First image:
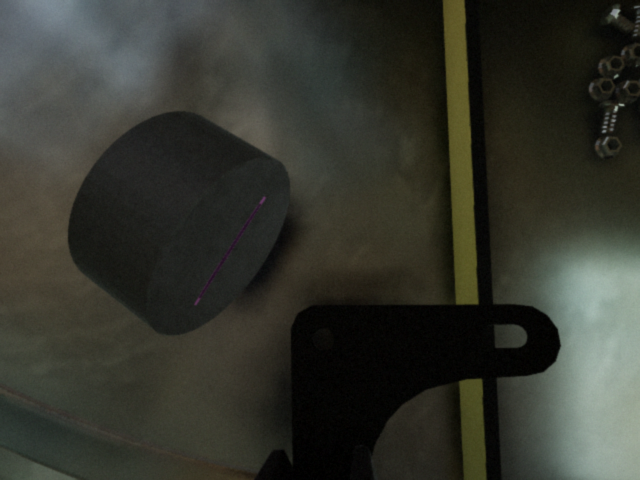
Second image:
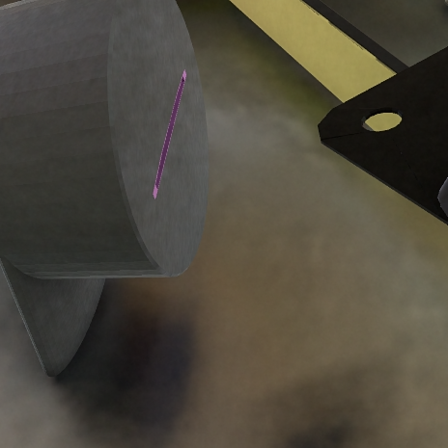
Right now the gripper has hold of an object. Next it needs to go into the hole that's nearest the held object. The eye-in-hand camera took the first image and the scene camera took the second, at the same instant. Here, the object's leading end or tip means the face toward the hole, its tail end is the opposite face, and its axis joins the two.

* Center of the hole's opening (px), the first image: (229, 250)
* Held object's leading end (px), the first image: (298, 313)
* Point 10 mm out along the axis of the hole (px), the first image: (253, 266)
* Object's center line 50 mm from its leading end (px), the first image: (423, 442)
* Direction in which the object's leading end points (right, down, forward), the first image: [-0.69, -0.63, 0.36]
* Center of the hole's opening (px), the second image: (170, 127)
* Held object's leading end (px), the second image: (317, 126)
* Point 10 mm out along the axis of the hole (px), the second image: (215, 121)
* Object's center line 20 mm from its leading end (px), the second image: (435, 117)
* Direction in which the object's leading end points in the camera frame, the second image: [-0.80, -0.03, 0.60]
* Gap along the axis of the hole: 30.2 mm
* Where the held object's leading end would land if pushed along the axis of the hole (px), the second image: (168, 144)
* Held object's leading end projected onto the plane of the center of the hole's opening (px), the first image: (223, 262)

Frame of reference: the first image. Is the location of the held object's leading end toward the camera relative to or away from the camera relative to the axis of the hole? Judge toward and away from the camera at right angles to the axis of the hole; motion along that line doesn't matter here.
Away

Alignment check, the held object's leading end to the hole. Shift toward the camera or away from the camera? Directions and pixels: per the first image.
Toward

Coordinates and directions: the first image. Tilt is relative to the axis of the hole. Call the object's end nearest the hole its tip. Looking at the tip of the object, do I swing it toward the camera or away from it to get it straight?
Toward

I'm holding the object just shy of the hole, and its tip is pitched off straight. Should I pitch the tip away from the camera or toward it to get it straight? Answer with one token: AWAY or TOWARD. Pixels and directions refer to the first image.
TOWARD

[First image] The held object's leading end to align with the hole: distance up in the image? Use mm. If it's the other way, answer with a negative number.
4.2

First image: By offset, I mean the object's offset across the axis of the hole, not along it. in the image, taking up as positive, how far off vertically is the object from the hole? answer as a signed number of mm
-4.2 mm

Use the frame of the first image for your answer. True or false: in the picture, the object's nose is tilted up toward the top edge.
True

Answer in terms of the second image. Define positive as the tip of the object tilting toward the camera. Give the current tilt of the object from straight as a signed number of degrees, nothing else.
-11.0
